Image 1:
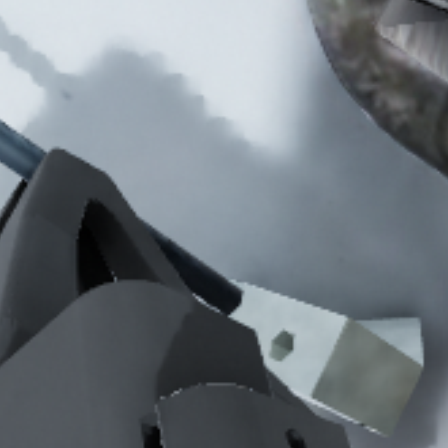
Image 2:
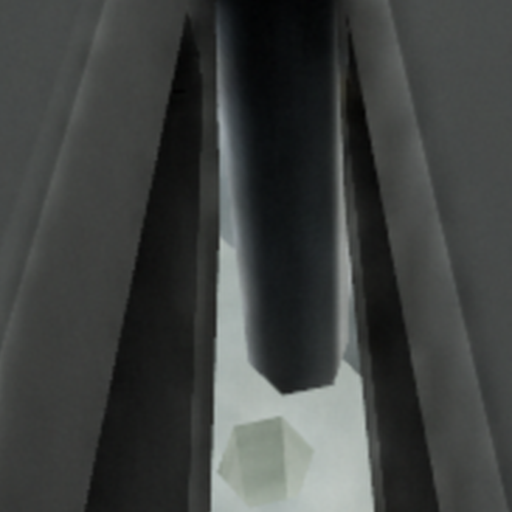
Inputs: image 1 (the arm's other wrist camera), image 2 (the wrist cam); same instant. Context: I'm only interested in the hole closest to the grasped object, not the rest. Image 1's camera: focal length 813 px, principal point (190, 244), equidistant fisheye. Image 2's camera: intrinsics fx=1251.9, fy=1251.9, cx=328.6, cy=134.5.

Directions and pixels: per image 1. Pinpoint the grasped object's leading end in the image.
(232, 302)
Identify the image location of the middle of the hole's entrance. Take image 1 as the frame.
(282, 345)
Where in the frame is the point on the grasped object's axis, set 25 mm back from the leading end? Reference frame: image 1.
(148, 244)
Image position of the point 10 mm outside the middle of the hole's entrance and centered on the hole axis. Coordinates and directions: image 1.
(254, 330)
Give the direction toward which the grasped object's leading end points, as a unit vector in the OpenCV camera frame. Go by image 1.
[0.73, 0.52, 0.45]
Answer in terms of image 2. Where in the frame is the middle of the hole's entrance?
(265, 460)
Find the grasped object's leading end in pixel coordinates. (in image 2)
(298, 353)
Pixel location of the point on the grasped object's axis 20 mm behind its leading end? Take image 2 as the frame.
(288, 185)
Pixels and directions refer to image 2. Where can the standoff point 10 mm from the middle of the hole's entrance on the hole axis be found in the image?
(261, 417)
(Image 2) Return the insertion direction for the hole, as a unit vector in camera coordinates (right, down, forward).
[-0.01, 0.57, 0.82]
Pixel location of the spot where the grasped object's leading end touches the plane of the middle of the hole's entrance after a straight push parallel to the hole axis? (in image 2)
(301, 453)
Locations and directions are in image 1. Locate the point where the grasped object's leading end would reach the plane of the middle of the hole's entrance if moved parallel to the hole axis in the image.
(291, 337)
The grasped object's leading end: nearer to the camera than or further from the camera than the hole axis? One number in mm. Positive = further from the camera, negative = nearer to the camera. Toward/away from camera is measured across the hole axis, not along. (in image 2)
+0.4
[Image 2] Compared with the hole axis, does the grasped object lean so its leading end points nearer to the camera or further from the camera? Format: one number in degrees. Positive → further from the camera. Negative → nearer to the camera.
-6.9
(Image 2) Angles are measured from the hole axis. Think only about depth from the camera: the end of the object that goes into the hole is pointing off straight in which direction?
Toward the camera
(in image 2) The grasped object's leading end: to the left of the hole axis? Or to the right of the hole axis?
Right
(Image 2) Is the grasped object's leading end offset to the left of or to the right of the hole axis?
Right
